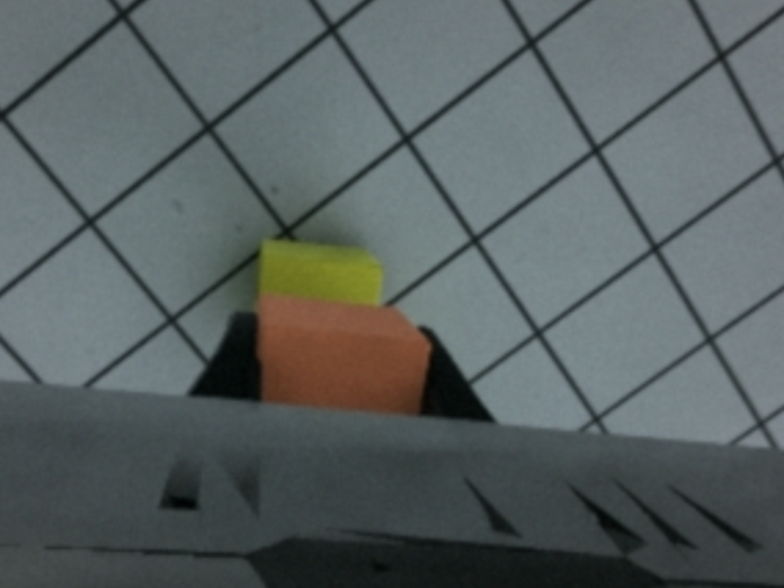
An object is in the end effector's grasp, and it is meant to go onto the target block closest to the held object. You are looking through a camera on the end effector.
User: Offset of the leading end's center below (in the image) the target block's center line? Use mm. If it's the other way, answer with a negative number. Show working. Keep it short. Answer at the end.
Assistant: Leading end at (320, 365), target block at (316, 321)
Gap along the axis ≈ 26.0 mm
Pushed straight on, it lands at (314, 339)
Its miss has a component of 18.3 px toward the bottom of the picture
Scale that way ≈ 3.49 px/mm
Offset = 18.3 / 3.49 = 5.2 mm
Answer: 5.2
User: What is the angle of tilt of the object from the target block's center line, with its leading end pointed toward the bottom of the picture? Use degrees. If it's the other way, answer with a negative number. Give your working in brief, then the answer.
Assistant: Leading end at (320, 365)
30 mm back along its center line: (335, 407)
If it were straight, that would be at (331, 406)
The difference has a component of 0.6 px toward the bottom of the picture
At about 4.54 px/mm, that's 0.6 / 4.54 = 0.1 mm
Its rear end leans asin(0.1 / 30) = 0° that way
Answer: 0
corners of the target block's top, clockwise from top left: (260, 253), (384, 265), (369, 385), (249, 375)
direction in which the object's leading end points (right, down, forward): [-0.11, -0.27, 0.96]
